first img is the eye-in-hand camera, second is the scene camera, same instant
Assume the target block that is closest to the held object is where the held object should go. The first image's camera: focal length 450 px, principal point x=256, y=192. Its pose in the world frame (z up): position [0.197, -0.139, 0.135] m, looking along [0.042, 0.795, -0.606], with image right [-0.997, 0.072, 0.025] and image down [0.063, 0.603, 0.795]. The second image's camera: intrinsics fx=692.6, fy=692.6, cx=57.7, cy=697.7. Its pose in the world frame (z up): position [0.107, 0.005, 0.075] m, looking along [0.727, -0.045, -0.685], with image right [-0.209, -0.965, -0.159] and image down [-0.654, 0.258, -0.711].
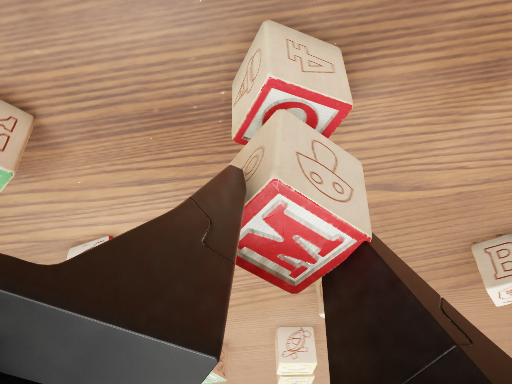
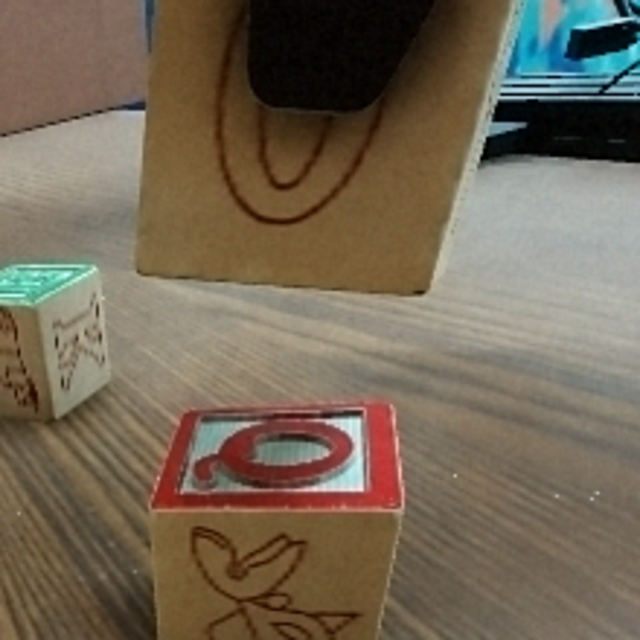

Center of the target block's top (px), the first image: x=290, y=124
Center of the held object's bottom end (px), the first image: x=289, y=168
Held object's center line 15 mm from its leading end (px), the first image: x=287, y=202
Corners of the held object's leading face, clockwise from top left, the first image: x=280, y=104, x=364, y=162, x=297, y=220, x=219, y=173
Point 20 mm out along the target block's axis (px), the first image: x=295, y=172
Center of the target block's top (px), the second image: x=276, y=450
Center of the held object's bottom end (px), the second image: x=297, y=276
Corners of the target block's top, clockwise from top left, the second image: x=181, y=408, x=394, y=398, x=408, y=508, x=144, y=508
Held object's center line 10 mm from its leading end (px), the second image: x=318, y=168
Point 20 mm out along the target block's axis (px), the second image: x=287, y=283
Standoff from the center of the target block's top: 20 mm
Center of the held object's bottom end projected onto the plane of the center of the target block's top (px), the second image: x=285, y=442
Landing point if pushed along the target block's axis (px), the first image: x=285, y=120

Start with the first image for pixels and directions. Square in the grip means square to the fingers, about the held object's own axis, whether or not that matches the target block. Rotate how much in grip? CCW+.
+10.2°

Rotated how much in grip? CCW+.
-10.2°

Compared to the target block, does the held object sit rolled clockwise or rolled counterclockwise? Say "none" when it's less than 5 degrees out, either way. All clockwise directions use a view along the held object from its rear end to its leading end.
Clockwise

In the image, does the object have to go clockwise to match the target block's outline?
No.

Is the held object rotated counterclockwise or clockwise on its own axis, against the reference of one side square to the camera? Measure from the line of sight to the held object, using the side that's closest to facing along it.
Clockwise

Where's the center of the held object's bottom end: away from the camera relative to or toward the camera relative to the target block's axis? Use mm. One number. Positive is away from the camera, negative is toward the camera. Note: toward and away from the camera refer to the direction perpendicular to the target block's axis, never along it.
-2

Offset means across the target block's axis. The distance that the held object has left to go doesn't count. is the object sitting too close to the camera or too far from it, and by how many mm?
too close to the camera, 2 mm

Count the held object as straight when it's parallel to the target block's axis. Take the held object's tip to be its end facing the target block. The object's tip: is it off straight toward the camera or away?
Away, by 12.4°.

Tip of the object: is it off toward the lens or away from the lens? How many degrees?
Away from the lens, 12.4°

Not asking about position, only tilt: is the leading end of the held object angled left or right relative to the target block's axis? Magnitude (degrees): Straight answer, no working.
Right, 5.1 degrees

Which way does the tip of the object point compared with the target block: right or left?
Right
